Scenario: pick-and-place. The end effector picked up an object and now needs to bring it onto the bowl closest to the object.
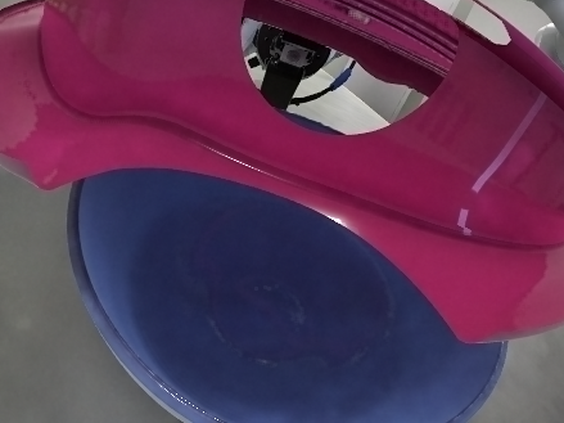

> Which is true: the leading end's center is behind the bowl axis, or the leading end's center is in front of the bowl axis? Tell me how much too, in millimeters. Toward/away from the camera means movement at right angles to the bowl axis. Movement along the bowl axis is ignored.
Behind, 11.9 mm

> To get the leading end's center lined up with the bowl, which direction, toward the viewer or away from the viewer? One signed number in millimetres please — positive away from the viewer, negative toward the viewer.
-11.9

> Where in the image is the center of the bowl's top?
[329, 200]

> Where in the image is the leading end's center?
[324, 79]

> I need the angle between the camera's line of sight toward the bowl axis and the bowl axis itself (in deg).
60.5°

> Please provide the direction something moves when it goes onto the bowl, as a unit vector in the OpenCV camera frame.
[-0.42, 0.80, 0.43]

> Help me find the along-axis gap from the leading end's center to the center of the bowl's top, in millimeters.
31.8 mm

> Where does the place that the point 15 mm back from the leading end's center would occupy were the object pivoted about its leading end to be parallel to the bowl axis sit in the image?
[344, 37]

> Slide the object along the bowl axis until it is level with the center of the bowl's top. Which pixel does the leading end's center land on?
[287, 161]
